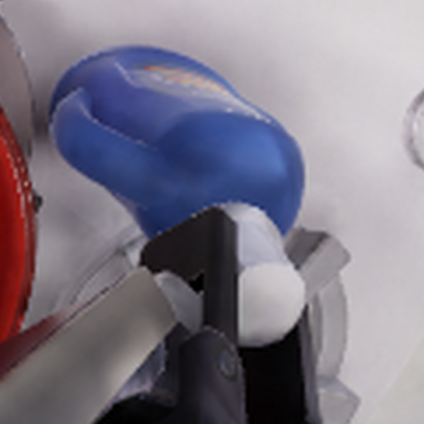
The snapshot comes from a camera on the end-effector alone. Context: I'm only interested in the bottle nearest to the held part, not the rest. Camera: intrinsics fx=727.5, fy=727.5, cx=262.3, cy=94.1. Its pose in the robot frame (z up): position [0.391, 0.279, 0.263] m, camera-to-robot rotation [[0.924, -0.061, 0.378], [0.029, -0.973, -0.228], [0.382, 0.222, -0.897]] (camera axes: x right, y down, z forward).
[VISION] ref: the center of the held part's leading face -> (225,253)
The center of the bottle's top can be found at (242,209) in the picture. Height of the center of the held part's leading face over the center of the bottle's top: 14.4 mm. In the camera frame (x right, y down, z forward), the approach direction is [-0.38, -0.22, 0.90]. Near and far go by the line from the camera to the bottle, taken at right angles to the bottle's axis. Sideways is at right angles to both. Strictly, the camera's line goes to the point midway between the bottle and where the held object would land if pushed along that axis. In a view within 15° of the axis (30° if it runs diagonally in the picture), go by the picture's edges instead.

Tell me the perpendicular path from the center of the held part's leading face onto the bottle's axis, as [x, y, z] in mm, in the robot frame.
[9.7, 4.1, 0.0]

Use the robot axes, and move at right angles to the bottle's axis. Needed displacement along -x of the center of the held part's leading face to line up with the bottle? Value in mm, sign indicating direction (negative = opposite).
-9.7

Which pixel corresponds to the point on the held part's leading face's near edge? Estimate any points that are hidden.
(192,217)

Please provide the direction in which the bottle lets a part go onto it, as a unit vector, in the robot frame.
[0.00, 0.00, -1.00]

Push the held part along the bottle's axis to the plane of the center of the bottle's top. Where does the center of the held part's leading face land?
(206,229)

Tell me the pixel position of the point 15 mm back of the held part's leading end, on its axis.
(248,285)

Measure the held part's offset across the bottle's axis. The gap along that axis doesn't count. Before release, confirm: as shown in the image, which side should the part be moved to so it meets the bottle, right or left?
Right

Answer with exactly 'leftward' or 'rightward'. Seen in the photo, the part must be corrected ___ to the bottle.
rightward

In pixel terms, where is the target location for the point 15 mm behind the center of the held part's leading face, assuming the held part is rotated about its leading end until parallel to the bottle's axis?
(248,283)

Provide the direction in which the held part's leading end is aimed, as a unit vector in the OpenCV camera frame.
[-0.38, -0.25, 0.89]
